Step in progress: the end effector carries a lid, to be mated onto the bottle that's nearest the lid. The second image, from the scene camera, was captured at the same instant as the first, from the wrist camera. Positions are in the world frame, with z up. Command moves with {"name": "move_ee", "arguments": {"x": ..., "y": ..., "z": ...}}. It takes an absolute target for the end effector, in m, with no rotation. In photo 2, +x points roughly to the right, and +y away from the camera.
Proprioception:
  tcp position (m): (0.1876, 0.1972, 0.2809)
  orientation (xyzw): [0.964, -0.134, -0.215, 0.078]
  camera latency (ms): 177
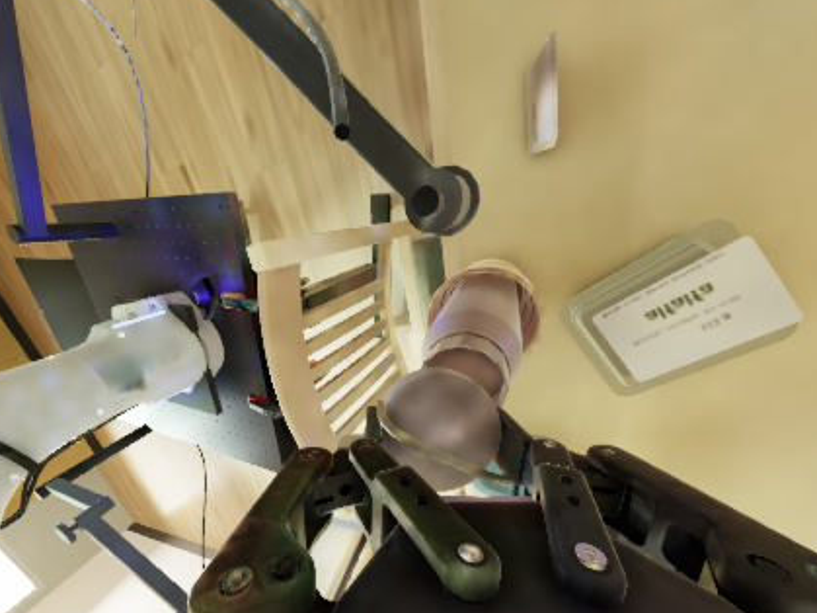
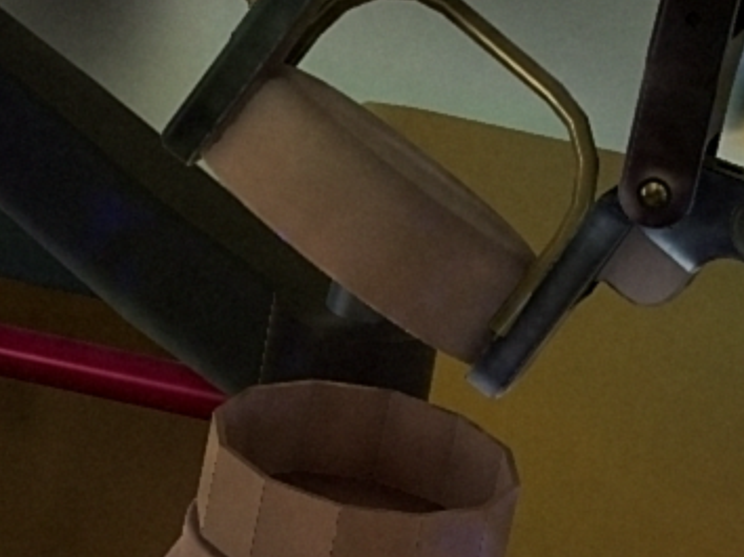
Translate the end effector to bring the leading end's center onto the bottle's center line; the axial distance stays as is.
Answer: {"name": "move_ee", "arguments": {"x": 0.1985, "y": 0.1997, "z": 0.2809}}
